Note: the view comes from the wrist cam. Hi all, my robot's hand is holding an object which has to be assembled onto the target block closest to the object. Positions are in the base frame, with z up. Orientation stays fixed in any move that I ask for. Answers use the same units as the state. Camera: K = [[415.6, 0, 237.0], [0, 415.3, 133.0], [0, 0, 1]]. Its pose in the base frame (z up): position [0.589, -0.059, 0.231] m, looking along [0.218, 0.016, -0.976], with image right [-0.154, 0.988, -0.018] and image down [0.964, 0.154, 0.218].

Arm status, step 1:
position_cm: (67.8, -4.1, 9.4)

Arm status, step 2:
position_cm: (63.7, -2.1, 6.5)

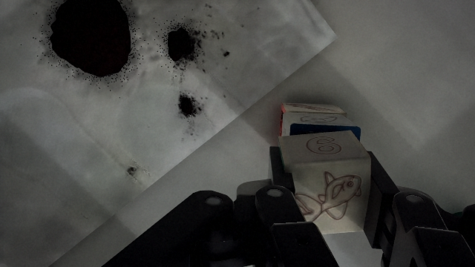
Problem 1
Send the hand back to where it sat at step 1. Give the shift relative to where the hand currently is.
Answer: (4.1, -2.0, 2.9)
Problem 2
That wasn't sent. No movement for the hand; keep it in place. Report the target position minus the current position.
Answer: (0.0, 0.0, 0.0)
